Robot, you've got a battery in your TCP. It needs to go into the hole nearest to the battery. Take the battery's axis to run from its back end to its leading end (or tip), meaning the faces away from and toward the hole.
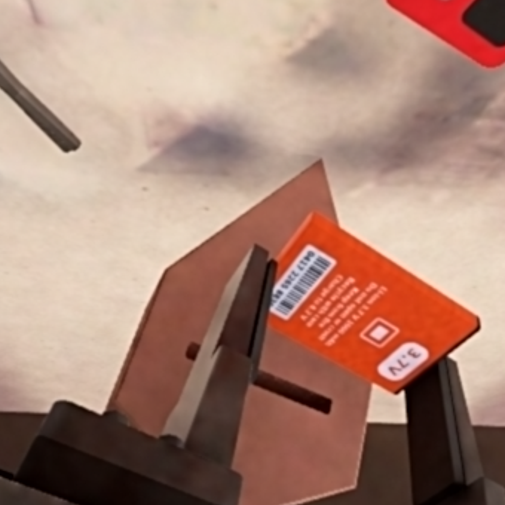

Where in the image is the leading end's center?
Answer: (323,350)

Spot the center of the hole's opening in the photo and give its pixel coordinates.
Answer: (262,379)

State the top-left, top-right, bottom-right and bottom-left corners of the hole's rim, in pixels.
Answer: (189,340), (332,399), (329,415), (183,357)

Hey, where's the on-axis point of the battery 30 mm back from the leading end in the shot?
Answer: (391,282)

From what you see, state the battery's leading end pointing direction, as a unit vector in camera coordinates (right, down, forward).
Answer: [-0.53, 0.52, 0.67]

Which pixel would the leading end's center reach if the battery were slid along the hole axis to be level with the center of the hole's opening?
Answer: (275,386)

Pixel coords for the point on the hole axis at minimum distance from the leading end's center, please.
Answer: (308,342)

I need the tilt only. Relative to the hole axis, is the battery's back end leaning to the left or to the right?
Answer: right

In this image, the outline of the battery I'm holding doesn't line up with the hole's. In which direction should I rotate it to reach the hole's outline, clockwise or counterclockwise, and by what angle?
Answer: Counterclockwise, 4°.

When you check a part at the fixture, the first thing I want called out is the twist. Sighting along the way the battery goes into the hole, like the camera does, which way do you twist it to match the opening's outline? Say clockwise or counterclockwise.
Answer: counterclockwise

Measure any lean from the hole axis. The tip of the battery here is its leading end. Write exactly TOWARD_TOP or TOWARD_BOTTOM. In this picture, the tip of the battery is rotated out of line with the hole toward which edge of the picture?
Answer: TOWARD_BOTTOM

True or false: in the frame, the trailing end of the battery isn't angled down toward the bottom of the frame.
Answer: True

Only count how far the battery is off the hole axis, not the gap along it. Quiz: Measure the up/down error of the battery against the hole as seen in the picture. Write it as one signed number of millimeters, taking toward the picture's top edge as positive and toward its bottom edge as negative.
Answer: -1.6 mm

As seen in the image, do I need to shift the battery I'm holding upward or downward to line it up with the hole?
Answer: upward
